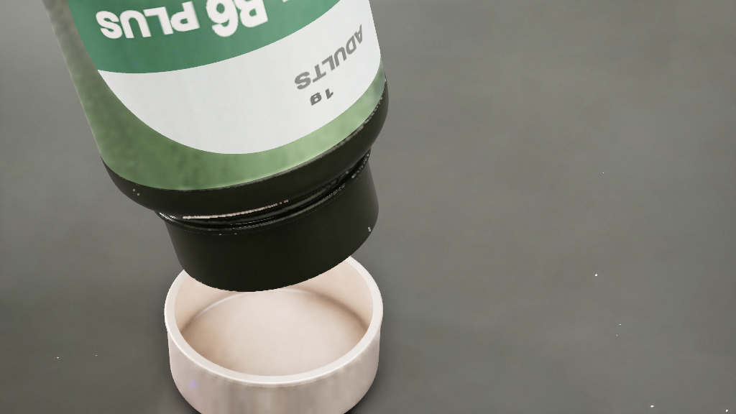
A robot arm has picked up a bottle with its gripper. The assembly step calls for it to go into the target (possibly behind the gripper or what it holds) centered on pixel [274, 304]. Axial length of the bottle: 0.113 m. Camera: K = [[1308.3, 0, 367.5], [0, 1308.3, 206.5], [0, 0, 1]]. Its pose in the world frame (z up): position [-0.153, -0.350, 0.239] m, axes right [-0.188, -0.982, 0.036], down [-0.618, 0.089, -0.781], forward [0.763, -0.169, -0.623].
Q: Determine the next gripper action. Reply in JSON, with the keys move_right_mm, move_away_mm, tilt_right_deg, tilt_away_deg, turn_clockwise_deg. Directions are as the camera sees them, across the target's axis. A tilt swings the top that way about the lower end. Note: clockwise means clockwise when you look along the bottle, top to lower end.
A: {"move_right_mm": -1.0, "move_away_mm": 3.5, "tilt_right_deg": 13, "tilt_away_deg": -5, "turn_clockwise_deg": 0}

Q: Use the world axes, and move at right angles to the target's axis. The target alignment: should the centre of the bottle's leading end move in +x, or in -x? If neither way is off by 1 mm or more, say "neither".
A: +x

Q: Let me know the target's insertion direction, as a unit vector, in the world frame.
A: [0.00, 0.00, -1.00]

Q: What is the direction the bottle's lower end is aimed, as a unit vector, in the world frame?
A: [-0.11, -0.22, -0.97]

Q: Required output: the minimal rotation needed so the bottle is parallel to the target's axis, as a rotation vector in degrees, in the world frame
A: [13, -6, 0]

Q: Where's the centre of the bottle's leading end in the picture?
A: (277, 226)

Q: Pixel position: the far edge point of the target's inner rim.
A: (273, 240)

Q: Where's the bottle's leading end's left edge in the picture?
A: (177, 246)

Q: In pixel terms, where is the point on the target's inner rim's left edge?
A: (173, 306)

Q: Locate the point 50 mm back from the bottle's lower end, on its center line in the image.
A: (220, 36)

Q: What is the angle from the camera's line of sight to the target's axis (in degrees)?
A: 47°

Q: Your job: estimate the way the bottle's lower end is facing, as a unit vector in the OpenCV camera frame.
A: [0.20, 0.80, 0.56]

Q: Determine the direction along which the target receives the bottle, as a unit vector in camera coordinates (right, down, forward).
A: [-0.04, 0.78, 0.62]

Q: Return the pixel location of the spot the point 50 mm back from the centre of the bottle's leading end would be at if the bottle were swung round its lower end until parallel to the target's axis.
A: (275, 39)

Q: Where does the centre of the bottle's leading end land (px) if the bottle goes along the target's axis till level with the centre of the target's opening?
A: (278, 314)
